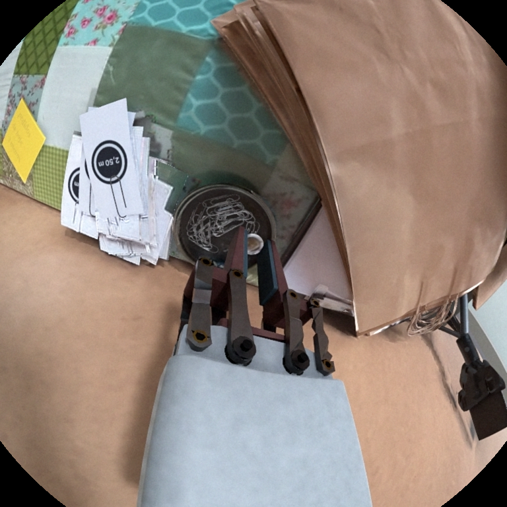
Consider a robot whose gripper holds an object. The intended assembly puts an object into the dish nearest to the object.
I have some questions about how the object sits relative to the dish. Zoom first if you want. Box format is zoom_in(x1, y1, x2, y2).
zoom_in(170, 110, 410, 350)
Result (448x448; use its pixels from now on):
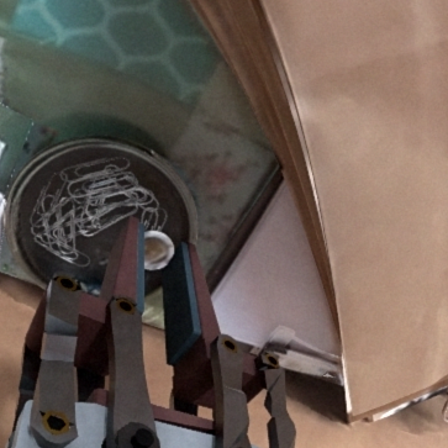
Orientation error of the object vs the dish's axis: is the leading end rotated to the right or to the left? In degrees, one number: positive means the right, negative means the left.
0
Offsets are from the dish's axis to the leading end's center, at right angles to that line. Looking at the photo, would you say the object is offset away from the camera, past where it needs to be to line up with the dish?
Yes
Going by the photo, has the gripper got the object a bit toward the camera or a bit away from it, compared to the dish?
A bit away from the camera, 5.1 mm.
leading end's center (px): (152, 249)
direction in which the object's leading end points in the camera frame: [-0.02, -0.56, 0.83]
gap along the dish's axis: 0.0032 m
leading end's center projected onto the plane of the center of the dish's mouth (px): (152, 245)
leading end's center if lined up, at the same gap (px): (98, 236)
